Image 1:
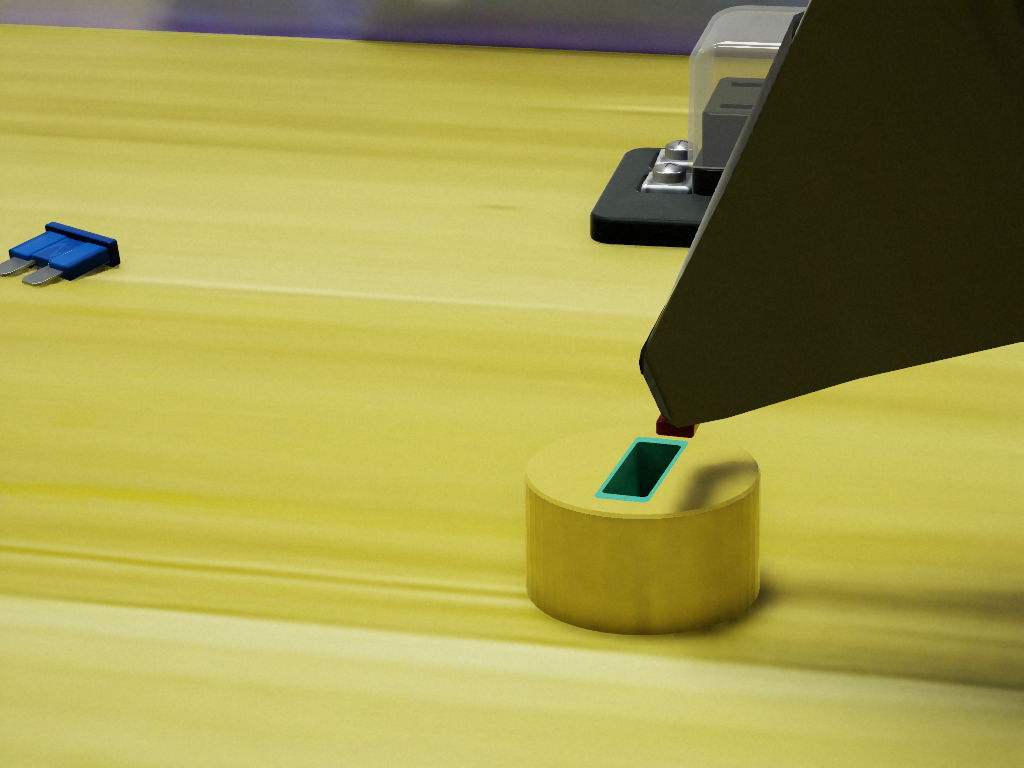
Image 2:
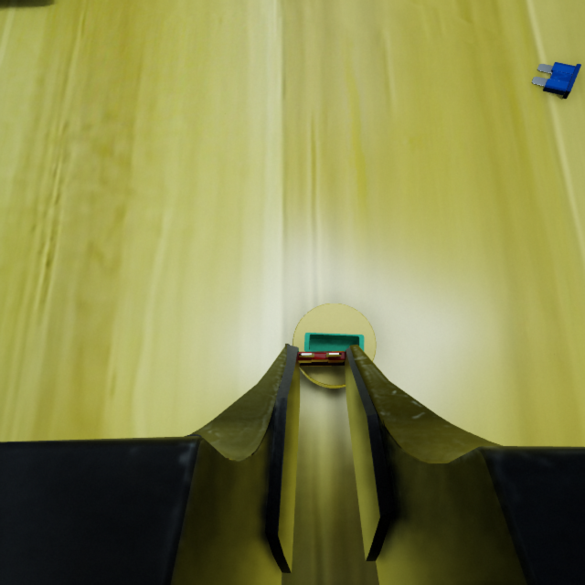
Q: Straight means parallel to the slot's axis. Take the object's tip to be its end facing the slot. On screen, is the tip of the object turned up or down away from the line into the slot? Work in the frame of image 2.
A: up
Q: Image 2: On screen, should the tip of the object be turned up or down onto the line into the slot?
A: down
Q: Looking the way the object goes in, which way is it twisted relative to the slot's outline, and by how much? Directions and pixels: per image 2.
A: Counterclockwise, 3°
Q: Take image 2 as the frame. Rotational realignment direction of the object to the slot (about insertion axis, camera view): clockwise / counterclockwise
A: clockwise
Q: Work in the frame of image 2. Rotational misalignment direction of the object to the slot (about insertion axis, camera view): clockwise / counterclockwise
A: counterclockwise
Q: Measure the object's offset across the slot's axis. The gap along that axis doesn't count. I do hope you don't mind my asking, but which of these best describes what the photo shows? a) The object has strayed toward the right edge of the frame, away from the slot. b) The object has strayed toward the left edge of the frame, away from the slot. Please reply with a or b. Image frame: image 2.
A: b
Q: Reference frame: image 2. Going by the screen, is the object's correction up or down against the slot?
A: The correction is up on the screen.
